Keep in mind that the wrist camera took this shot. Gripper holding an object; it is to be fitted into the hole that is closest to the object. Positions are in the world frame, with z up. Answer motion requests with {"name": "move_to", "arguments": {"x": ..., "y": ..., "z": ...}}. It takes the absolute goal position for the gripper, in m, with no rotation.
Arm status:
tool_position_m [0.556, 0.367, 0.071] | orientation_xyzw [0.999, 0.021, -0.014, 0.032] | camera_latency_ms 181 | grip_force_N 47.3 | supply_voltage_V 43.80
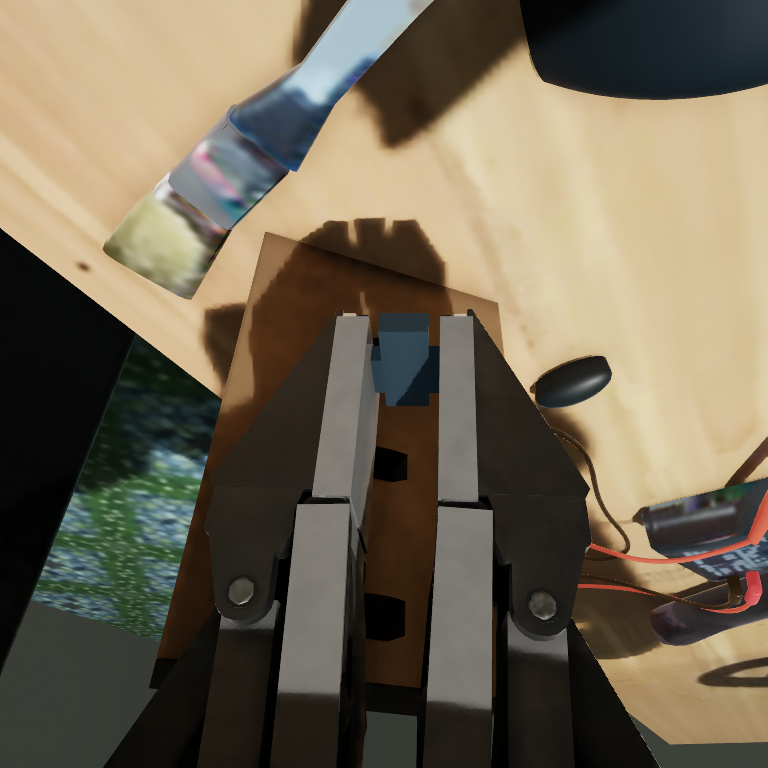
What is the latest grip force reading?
47.3 N
